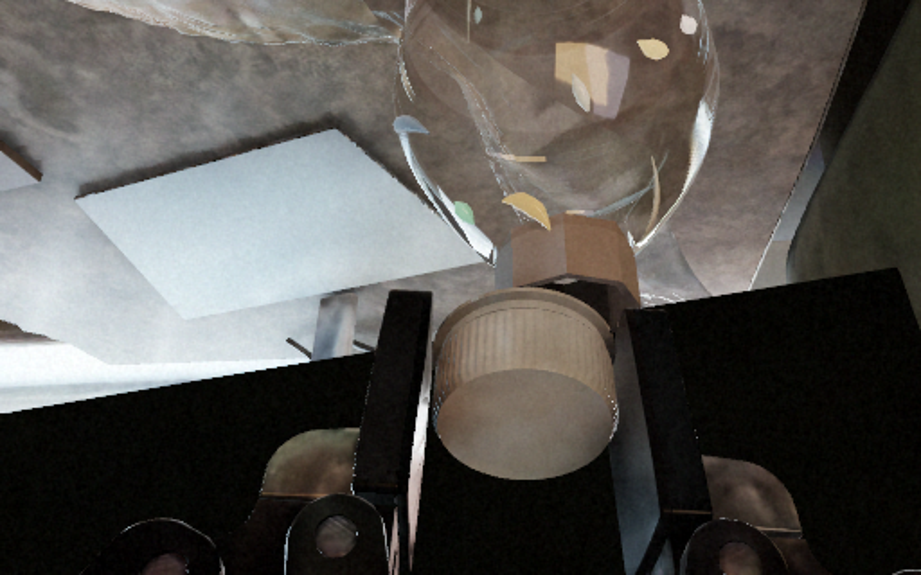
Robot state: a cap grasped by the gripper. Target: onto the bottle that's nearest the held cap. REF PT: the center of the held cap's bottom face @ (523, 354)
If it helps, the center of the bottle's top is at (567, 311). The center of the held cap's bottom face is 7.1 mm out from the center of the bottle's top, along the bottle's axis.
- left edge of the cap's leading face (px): (433, 358)
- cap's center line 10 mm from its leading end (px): (523, 400)
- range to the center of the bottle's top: 12.9 cm
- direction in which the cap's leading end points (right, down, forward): [0.05, -0.65, 0.75]
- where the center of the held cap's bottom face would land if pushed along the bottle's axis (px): (522, 317)
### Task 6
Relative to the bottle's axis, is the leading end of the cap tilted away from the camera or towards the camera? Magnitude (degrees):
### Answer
18.5° away
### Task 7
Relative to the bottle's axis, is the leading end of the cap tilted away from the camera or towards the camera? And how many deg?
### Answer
18.5° away
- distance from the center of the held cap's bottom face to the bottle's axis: 8.0 mm
